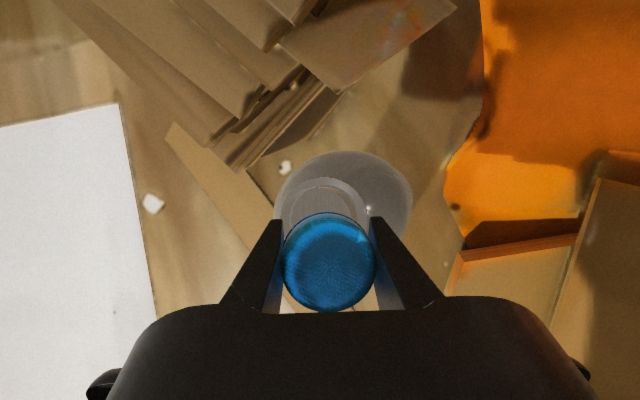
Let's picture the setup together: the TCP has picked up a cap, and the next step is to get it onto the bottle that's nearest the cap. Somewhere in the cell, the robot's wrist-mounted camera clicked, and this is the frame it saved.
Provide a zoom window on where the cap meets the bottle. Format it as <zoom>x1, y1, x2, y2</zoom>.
<zoom>230, 120, 480, 370</zoom>
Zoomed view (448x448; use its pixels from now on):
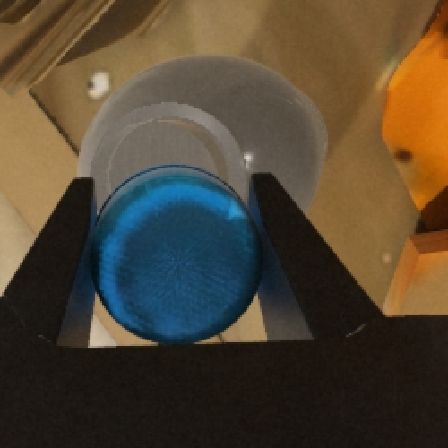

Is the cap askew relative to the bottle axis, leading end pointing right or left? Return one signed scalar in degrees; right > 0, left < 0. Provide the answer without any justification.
-12.4

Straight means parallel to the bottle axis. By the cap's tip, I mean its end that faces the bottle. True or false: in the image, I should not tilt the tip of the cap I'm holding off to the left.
True

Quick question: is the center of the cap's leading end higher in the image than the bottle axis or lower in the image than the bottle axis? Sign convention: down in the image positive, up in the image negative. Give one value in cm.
1.11

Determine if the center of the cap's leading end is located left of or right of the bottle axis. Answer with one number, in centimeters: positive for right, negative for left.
0.47

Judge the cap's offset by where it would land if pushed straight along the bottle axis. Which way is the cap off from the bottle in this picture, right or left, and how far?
Right, 4.7 mm
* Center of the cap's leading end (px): [173, 244]
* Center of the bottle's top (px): [154, 185]
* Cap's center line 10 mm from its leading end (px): [176, 255]
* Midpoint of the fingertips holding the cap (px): [163, 193]
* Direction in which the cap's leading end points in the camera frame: [-0.04, -0.07, 1.00]
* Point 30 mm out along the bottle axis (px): [120, 210]

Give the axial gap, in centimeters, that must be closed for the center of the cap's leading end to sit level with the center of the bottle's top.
Unclear from nearly end-on: probably 0.00 to 1.10 cm. A look from the side would help.
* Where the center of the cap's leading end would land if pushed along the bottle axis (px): [177, 239]
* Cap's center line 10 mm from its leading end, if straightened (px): [165, 255]
